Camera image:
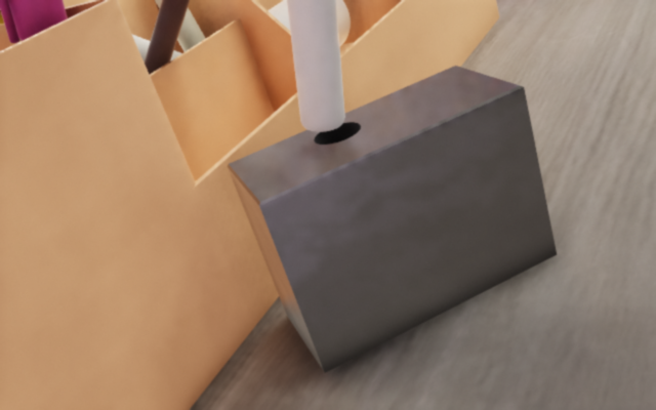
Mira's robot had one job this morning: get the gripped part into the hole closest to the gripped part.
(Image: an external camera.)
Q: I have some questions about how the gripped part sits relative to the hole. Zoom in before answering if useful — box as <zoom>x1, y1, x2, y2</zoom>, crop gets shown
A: <zoom>250, 0, 480, 230</zoom>
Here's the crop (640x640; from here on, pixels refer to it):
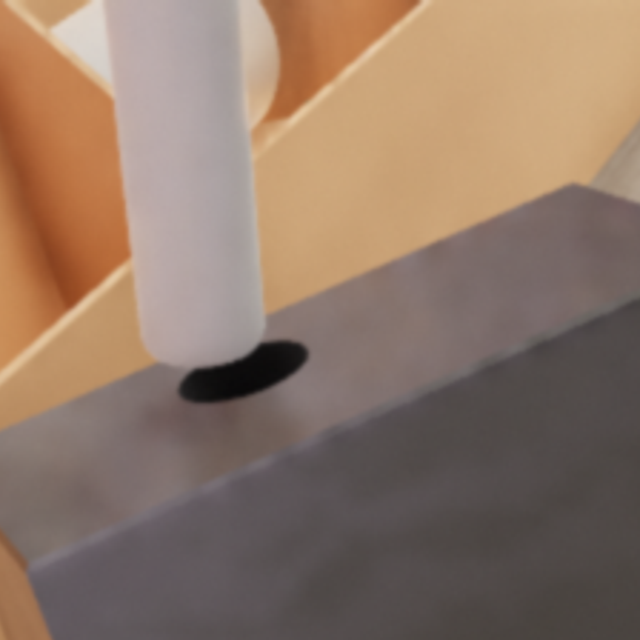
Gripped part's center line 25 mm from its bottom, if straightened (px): (105, 45)
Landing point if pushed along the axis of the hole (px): (219, 390)
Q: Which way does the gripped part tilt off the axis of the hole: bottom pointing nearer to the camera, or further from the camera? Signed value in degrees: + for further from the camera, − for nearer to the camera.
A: 8.6
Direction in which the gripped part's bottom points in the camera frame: [0.08, 0.83, 0.56]
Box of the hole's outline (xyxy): [177, 341, 308, 403]
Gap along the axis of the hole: 4.2 mm
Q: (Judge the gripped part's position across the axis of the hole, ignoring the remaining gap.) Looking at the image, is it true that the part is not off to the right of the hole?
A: Yes
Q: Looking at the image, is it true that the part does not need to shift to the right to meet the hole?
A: No
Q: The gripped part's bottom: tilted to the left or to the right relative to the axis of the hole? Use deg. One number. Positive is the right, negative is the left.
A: -11.5
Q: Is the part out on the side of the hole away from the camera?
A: No
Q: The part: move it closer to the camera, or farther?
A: Farther
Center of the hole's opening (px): (242, 371)
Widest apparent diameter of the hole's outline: 137 px
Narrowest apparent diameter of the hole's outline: 48 px
